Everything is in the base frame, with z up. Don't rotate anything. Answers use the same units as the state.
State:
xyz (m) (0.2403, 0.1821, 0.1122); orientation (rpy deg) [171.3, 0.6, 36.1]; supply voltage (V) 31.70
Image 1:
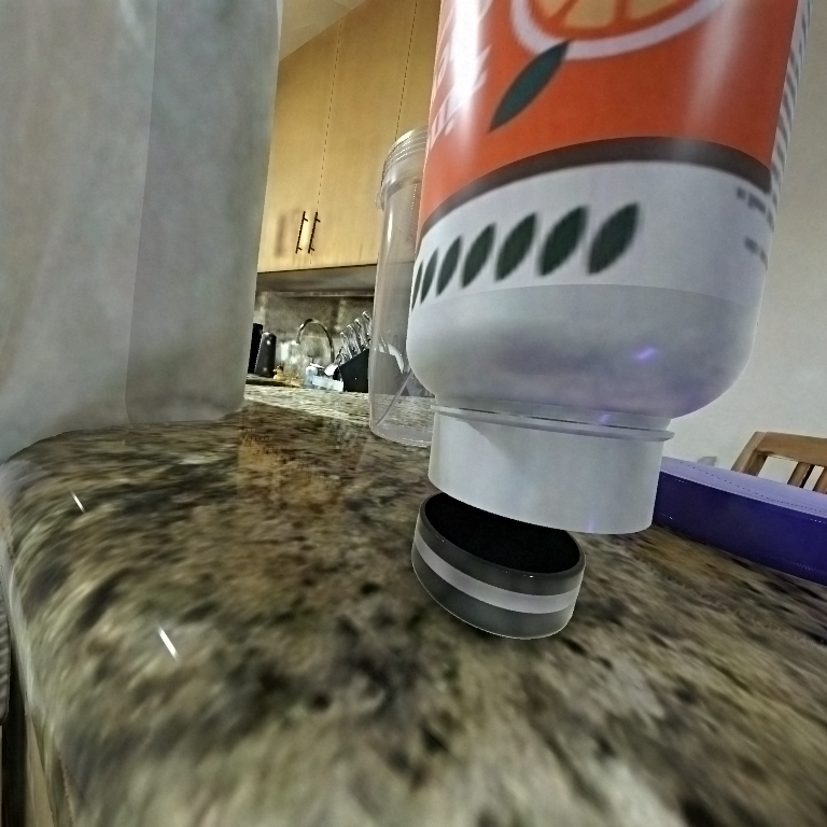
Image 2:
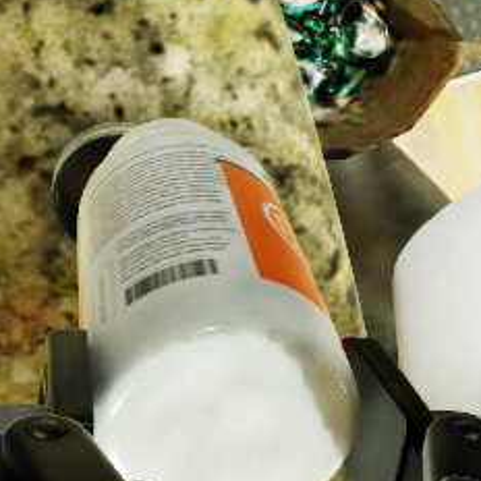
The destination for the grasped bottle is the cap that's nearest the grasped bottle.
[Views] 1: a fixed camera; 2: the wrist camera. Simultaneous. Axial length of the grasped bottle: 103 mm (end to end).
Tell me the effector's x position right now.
0.2403 m
